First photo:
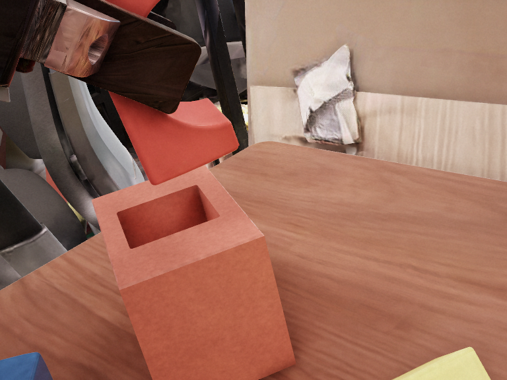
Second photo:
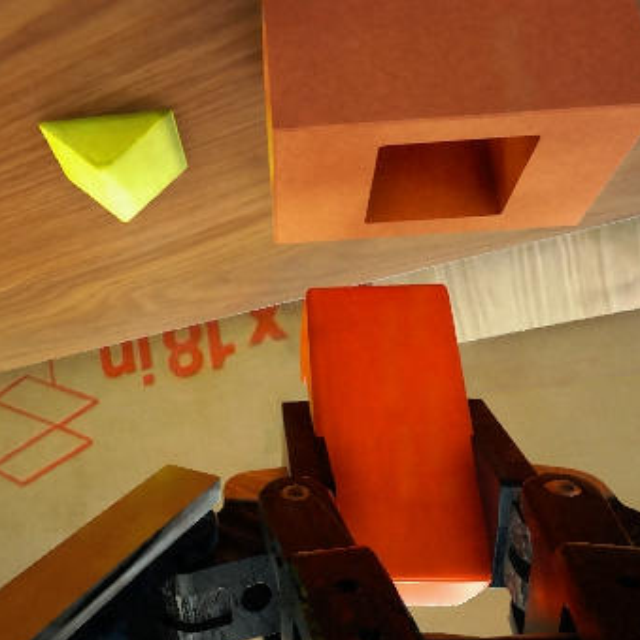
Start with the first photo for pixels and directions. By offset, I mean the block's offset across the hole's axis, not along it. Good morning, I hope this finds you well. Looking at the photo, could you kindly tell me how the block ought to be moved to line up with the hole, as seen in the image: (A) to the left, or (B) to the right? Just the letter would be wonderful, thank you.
A
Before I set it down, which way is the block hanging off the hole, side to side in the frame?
Right
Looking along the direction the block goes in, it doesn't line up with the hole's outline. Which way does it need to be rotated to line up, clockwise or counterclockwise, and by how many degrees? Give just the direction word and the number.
counterclockwise 2
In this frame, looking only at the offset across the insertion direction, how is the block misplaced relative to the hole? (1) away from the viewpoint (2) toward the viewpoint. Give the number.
2
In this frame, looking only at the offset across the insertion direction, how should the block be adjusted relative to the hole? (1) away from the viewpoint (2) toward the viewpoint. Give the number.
1
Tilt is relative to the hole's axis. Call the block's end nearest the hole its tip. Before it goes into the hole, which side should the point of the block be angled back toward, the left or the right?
It should be angled back toward the left.
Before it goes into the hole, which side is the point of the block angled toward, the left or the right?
It's angled toward the right.
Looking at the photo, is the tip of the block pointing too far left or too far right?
It's pointing too far right.
